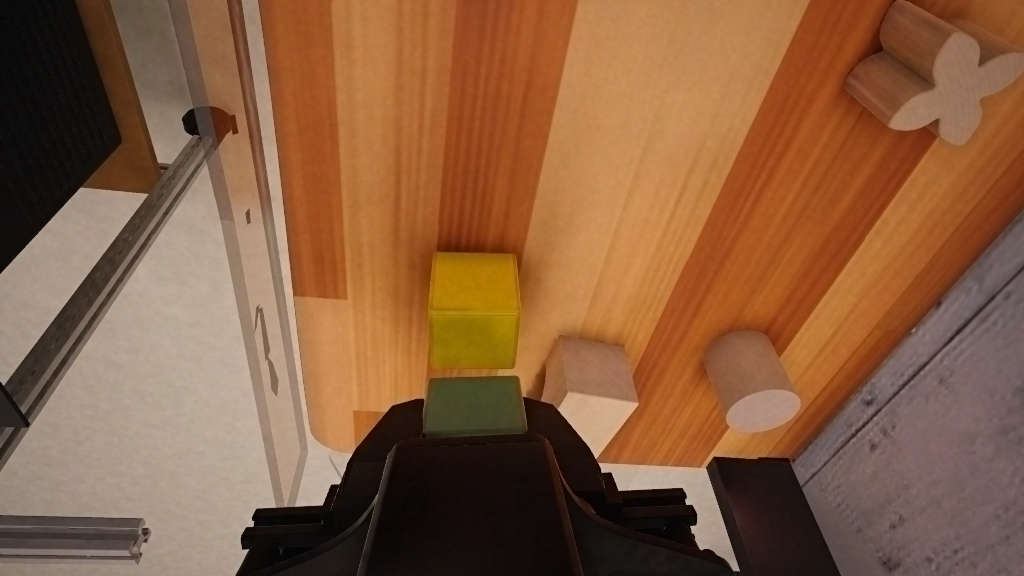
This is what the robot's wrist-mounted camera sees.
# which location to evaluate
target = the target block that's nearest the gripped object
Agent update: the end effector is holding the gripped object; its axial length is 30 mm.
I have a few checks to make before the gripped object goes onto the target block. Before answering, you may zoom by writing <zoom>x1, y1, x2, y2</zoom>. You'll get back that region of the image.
<zoom>360, 290, 560, 490</zoom>
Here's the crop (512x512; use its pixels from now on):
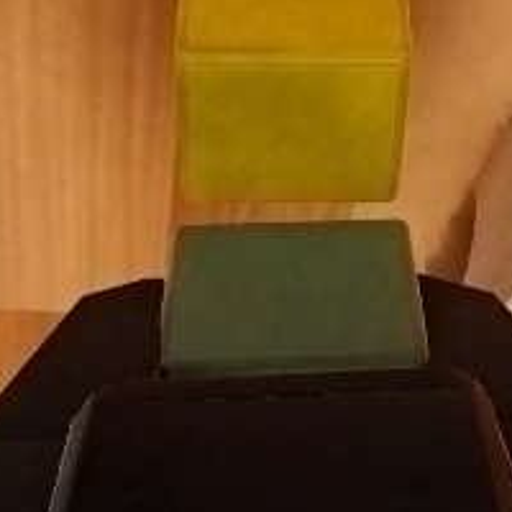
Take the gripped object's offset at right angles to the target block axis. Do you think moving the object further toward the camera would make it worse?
No
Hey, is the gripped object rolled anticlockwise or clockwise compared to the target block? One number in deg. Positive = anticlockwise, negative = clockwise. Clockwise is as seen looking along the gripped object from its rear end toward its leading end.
2
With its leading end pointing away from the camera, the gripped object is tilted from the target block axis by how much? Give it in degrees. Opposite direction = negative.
20
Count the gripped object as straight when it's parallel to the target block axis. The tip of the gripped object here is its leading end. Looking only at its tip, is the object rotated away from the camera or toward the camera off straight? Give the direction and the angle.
Away from the camera, 20°
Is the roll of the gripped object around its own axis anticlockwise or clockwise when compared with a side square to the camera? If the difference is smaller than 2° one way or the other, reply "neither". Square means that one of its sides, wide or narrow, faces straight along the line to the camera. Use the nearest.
neither
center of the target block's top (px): (291, 135)
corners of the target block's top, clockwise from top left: (172, 54), (414, 57), (398, 207), (179, 207)
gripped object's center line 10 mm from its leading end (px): (294, 366)
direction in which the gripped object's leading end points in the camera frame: [-0.07, -0.38, 0.92]
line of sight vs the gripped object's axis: 35°
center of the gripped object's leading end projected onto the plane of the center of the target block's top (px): (293, 200)
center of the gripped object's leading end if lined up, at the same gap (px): (291, 252)
